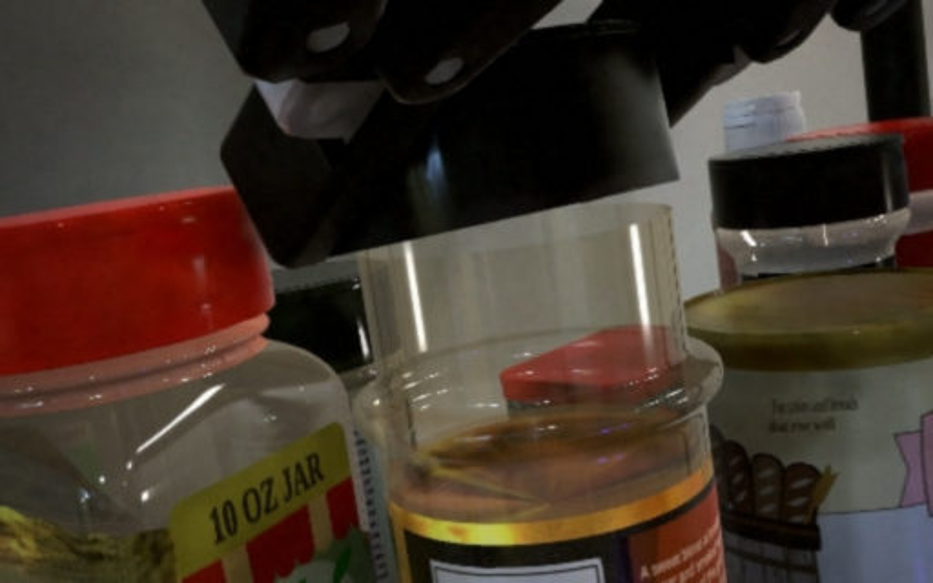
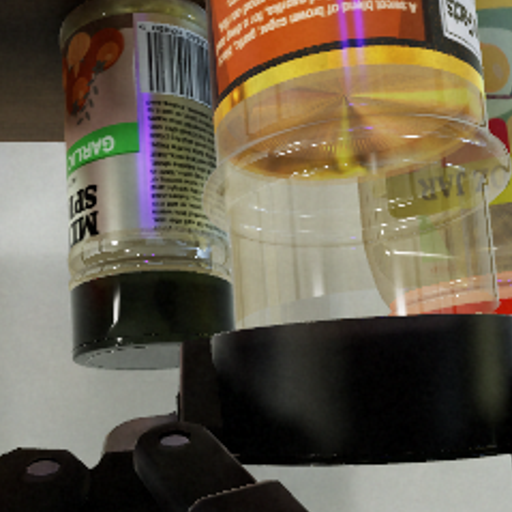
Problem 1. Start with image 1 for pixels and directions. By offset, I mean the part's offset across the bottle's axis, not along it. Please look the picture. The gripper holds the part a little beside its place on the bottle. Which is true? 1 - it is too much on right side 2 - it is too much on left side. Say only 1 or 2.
2
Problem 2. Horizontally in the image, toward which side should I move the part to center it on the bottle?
The right.
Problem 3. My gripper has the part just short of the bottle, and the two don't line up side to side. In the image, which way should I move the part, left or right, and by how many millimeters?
Right, 3 mm
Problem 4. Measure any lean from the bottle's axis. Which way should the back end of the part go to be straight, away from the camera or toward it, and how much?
Toward the camera, 5 degrees.
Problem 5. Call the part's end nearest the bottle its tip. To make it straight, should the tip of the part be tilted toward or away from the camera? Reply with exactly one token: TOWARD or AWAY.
AWAY
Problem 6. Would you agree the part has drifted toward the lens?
No
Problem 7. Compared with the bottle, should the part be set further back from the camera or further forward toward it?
Further forward
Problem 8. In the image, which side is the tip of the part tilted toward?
Right
